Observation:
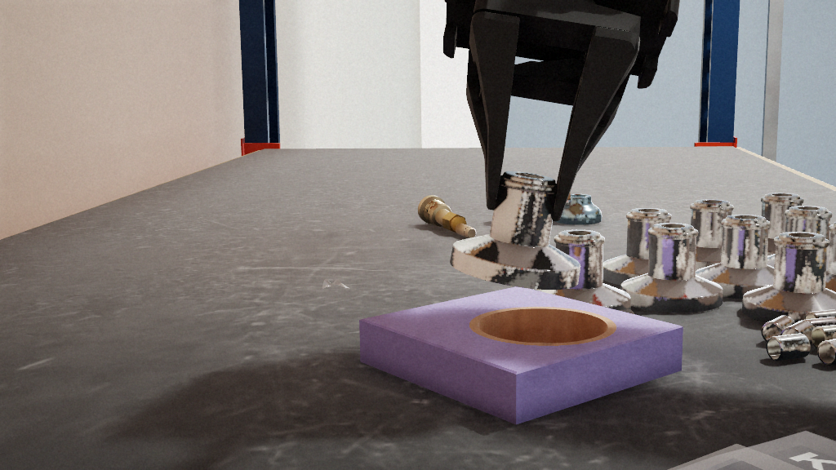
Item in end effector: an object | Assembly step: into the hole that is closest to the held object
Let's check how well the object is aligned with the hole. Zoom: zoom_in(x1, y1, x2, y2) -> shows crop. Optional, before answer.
zoom_in(350, 30, 730, 410)
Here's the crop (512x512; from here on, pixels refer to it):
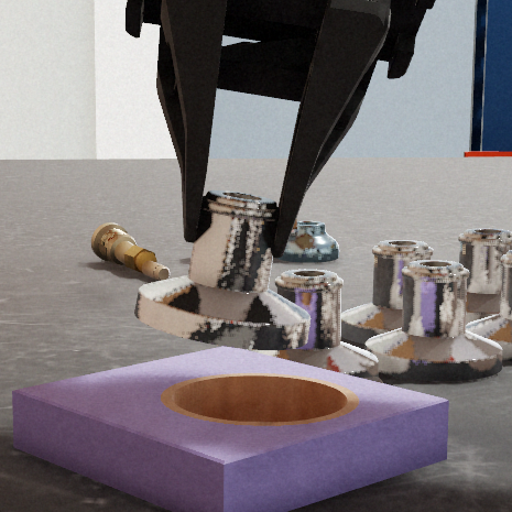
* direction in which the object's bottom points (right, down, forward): [-0.15, 0.97, 0.19]
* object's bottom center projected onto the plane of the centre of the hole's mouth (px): (220,400)
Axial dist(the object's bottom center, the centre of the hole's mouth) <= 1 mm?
no
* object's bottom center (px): (220,326)
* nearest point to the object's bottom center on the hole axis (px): (259,323)
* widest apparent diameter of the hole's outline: 175 px
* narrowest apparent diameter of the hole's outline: 47 px
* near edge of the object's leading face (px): (219,345)
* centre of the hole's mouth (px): (258,397)
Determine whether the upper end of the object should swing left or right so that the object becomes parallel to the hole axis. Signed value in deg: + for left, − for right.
9.3
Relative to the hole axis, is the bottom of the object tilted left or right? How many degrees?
left, 9.3 deg
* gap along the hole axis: 24.9 mm
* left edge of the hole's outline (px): (172,396)
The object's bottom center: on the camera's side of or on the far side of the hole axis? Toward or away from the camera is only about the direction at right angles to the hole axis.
camera's side
